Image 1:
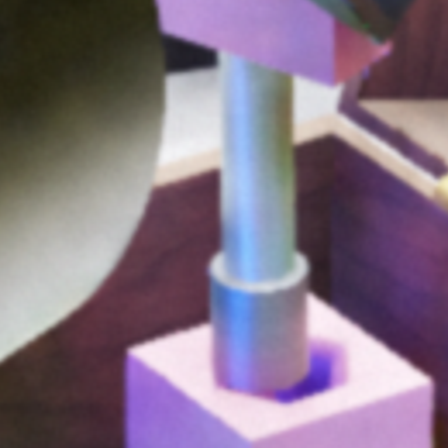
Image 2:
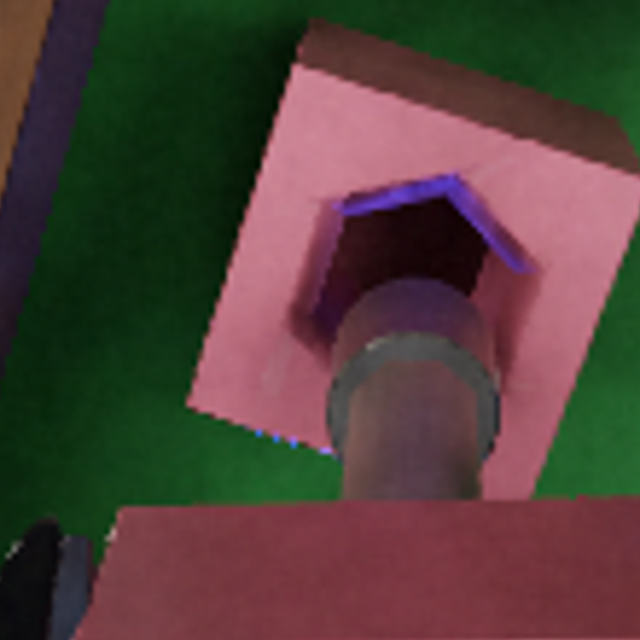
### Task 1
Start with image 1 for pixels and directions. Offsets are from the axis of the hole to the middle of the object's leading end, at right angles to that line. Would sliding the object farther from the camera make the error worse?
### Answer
No
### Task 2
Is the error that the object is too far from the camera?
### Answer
No
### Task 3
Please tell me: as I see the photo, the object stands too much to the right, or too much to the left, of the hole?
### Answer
Too much to the left
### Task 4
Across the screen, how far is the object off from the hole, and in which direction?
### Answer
2.2 mm to the left
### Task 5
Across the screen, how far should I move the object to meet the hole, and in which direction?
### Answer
2.2 mm to the right
